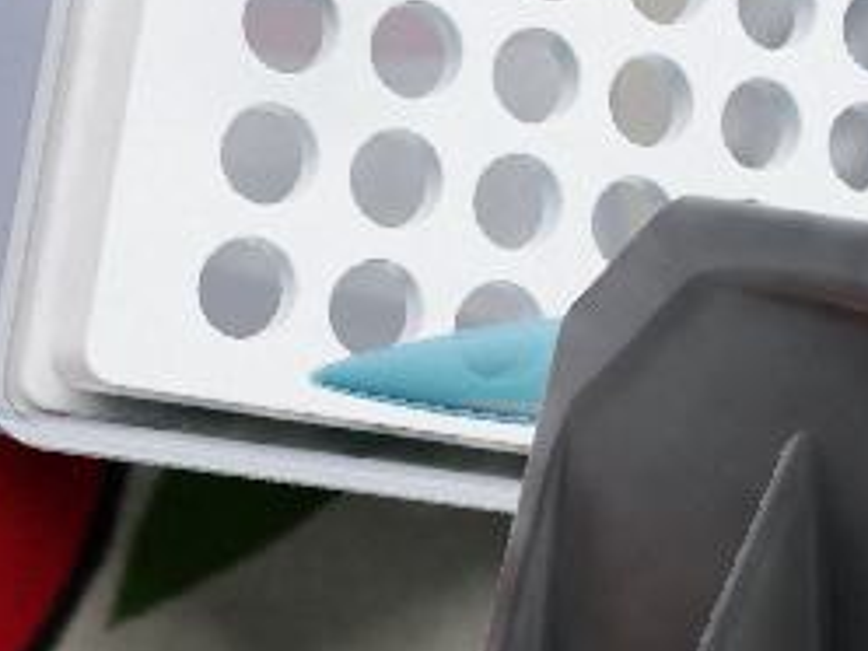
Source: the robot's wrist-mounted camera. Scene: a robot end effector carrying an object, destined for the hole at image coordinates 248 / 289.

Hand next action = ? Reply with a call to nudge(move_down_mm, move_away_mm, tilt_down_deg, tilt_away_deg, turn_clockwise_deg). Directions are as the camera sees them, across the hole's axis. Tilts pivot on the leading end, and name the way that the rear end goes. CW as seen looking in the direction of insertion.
nudge(-6.7, -4.3, 1, -1, 0)
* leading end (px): [317, 377]
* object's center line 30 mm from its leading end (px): [474, 374]
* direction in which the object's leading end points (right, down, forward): [-0.47, 0.11, 0.88]
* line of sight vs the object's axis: 19.9 degrees
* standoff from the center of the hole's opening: 3.4 mm
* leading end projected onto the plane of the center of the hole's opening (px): [302, 376]
